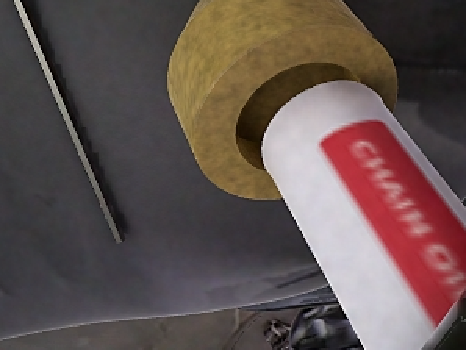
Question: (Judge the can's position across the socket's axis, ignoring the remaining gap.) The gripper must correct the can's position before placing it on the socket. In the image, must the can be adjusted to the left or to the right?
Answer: To the left
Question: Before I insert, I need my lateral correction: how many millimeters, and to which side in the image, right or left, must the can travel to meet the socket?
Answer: 3.9 mm, left
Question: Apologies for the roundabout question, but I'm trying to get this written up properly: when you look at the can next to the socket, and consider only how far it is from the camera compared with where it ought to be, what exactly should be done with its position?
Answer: Move it closer to the camera
